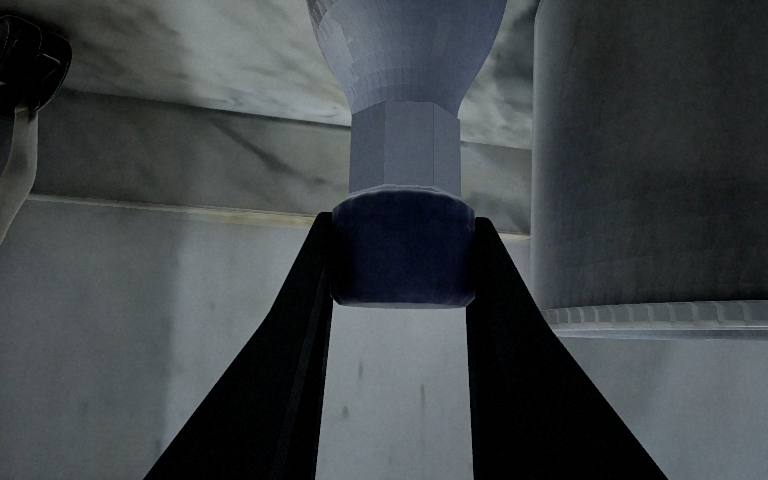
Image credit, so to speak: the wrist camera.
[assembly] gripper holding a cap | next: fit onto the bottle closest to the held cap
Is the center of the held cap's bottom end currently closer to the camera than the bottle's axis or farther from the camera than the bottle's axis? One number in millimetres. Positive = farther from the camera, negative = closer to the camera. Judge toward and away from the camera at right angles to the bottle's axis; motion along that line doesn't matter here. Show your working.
Leading end at (403, 207), bottle at (402, 202)
Gap along the axis ≈ 2.5 mm
Pushed straight on, it lands at (403, 197)
Its miss has a component of 5.0 px closer to the camera
Scale that way ≈ 1.18 px/mm
Offset = 5.0 / 1.18 = 4.2 mm
=> -4.2
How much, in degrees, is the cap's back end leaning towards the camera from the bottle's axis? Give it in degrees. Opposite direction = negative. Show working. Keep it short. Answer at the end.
If it were straight, the cap would be seen about 74° from end-on
It's seen about 75° from end-on
Its back end leans 75 - 74 = 1° farther from the camera, so its leading end points closer to the camera
=> -1
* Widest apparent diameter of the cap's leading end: 137 px
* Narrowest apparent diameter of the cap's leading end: 36 px
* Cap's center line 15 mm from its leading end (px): (402, 268)
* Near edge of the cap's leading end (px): (403, 186)
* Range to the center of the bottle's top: 12.1 cm
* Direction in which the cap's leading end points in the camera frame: [0.02, -0.98, 0.19]
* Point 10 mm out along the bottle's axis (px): (402, 240)
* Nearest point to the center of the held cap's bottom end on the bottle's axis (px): (402, 211)
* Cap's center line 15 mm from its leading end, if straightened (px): (402, 267)
